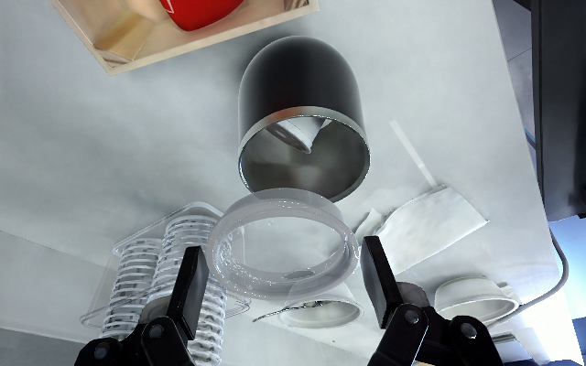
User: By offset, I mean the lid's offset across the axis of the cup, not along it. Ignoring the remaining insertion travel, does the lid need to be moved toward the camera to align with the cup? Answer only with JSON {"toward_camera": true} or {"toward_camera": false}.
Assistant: {"toward_camera": true}
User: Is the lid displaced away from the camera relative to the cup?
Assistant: Yes
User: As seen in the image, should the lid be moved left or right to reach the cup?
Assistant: Right
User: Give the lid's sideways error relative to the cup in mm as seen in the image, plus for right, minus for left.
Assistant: -13.7 mm
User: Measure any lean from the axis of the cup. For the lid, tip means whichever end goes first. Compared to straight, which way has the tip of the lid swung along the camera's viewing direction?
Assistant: Away from the camera
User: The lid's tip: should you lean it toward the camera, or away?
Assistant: toward
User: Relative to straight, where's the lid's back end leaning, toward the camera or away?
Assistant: It's leaning toward the camera.
